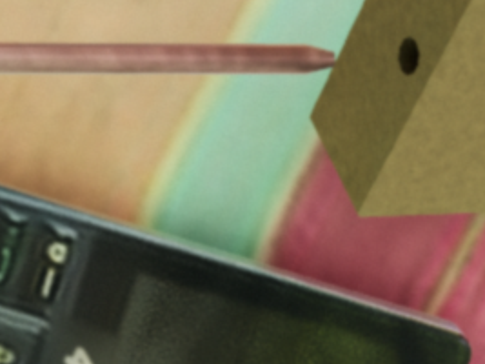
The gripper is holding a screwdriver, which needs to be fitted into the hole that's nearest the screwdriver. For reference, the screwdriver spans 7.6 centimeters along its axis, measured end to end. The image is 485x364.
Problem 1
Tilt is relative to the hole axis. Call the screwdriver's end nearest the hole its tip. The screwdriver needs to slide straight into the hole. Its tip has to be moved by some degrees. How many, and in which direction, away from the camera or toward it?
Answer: 22.2 degrees, away from the camera.
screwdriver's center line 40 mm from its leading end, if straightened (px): x=40, y=51
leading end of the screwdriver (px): x=334, y=59
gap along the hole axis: 6.6 mm
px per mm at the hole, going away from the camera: 4.1
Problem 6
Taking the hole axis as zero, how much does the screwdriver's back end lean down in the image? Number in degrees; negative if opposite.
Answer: 1.4
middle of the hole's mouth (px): x=408, y=56
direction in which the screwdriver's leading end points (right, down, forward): [0.98, -0.02, 0.19]
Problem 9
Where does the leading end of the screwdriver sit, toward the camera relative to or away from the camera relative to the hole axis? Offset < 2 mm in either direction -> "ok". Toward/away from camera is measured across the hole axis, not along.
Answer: away
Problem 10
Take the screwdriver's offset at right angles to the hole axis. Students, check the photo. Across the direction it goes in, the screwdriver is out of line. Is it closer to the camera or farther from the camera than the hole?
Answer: Farther
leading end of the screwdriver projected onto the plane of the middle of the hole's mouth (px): x=376, y=60
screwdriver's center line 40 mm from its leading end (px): x=22, y=58
